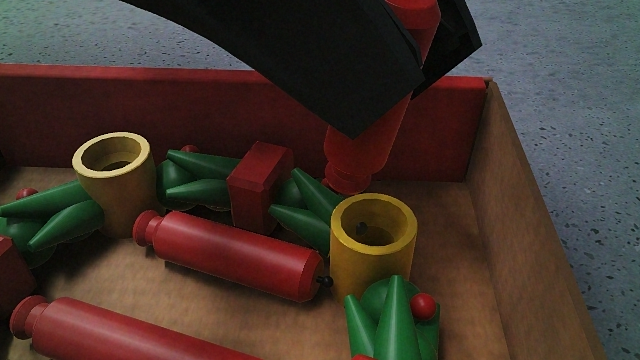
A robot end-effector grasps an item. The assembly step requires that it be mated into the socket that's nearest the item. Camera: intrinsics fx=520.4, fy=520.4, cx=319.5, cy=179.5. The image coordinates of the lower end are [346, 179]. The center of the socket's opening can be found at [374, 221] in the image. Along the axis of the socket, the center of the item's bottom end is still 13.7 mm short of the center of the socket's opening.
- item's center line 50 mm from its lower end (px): [400, 6]
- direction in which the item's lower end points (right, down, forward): [-0.17, 0.67, 0.73]
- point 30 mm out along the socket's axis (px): [382, 132]
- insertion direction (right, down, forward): [0.00, 0.76, 0.65]
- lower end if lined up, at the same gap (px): [377, 183]
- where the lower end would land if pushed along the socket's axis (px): [344, 216]

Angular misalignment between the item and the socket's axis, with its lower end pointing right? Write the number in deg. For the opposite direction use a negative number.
-11

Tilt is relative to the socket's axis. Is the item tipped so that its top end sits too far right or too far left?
right

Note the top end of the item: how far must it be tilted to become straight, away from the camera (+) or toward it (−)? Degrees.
6°

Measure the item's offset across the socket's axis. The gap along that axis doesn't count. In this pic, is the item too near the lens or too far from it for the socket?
Too far

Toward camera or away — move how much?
1.0 mm toward the camera.

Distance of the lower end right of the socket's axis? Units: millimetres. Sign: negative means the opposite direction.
-8.2

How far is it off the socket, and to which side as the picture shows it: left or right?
8.2 mm to the left
